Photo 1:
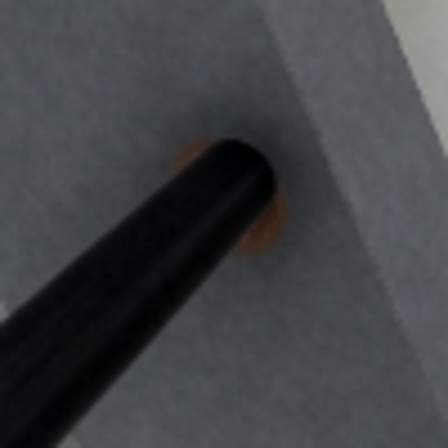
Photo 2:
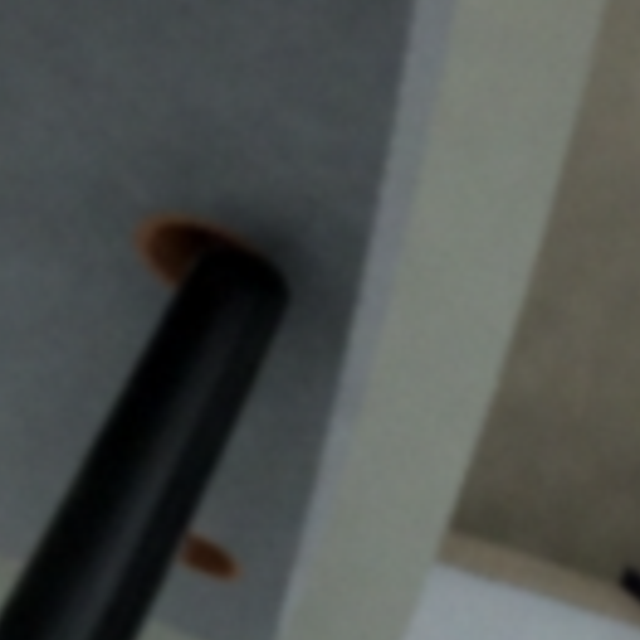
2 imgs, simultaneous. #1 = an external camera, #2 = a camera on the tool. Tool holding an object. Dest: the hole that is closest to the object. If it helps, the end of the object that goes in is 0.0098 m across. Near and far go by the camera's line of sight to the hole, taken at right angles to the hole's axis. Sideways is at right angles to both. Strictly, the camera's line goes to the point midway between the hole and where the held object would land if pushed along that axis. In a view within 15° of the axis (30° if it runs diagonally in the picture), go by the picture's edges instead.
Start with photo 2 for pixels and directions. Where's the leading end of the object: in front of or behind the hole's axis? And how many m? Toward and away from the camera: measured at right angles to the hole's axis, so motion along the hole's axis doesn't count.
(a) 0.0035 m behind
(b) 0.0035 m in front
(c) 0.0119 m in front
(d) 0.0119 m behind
b
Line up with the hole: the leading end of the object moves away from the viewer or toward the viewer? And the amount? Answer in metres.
away, 0.0035 m
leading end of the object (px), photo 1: (242, 173)
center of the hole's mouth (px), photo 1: (227, 198)
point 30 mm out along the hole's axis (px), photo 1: (78, 348)
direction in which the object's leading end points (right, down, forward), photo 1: [0.49, -0.41, 0.77]
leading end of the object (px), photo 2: (245, 272)
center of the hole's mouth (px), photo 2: (207, 266)
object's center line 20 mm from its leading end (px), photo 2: (157, 452)
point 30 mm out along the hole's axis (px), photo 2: (73, 538)
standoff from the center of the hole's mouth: 0.0010 m
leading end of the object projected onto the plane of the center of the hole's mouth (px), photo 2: (249, 264)
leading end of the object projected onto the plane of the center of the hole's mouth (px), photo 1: (246, 169)
